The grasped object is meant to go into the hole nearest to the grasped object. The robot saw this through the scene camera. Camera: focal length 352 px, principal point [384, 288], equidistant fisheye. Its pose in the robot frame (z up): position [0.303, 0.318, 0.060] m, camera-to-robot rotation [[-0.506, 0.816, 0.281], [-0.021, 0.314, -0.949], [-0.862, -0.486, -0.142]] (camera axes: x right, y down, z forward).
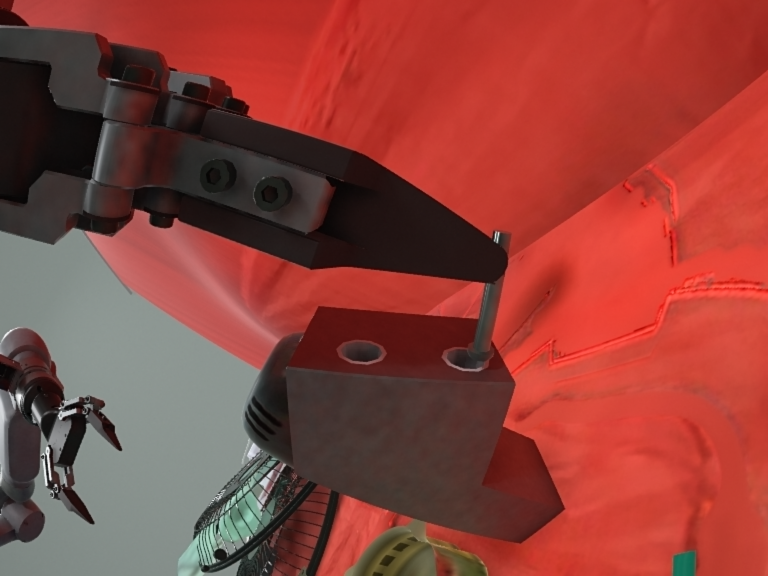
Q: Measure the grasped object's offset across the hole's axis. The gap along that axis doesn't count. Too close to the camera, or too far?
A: Too close.
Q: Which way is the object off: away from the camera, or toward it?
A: toward
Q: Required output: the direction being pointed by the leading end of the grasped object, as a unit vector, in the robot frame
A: [0.90, -0.01, -0.44]
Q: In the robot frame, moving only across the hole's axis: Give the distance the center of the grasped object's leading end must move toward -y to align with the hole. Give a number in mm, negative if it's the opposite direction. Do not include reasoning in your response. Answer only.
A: 3
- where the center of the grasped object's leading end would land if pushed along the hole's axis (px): [477, 366]
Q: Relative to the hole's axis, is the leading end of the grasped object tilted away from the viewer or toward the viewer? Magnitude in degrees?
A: 1° away
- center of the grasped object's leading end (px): [479, 357]
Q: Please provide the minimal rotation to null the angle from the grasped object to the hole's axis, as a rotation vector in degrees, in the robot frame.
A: [0, 0, 1]
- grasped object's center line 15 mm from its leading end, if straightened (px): [491, 295]
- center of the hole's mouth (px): [465, 358]
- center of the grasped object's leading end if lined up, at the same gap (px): [467, 349]
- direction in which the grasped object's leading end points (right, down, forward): [-0.08, 0.94, 0.33]
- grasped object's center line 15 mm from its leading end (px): [491, 295]
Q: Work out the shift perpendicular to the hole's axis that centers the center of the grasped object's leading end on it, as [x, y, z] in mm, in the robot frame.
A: [0.9, -3.4, 1.9]
